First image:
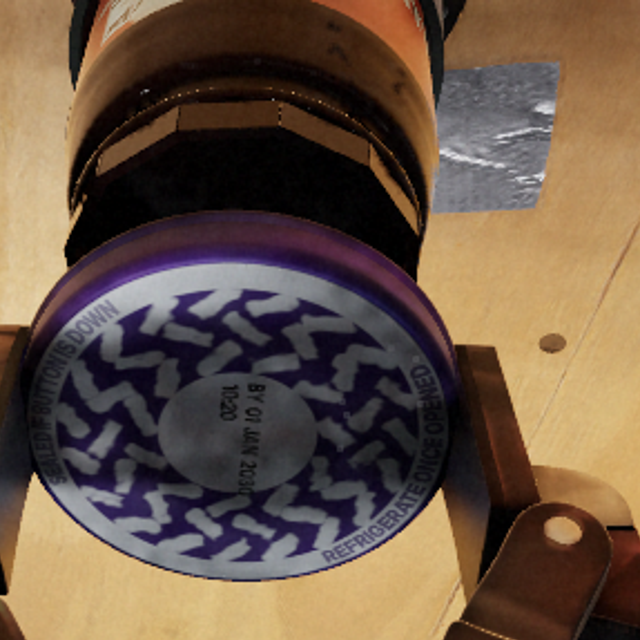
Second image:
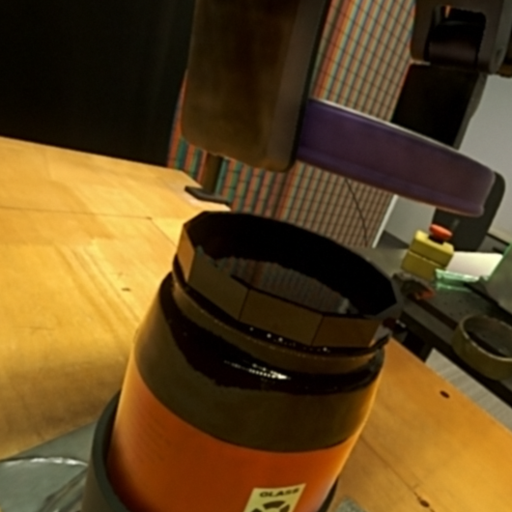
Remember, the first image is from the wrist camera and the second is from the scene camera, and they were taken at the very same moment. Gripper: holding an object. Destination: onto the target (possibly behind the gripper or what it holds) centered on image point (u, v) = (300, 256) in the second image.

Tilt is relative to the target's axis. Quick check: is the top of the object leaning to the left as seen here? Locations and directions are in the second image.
Yes.
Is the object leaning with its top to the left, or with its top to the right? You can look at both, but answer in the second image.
Top to the left
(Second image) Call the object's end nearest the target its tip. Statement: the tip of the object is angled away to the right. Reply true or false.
true
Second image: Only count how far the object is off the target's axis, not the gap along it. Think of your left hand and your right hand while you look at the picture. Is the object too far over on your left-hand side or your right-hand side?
It's too far over on the right-hand side.
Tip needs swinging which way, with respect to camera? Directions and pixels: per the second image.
Away from the camera.
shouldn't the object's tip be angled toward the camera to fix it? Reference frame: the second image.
no
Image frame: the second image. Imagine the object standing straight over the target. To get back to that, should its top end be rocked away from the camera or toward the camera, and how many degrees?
Toward the camera, 2.5 degrees.
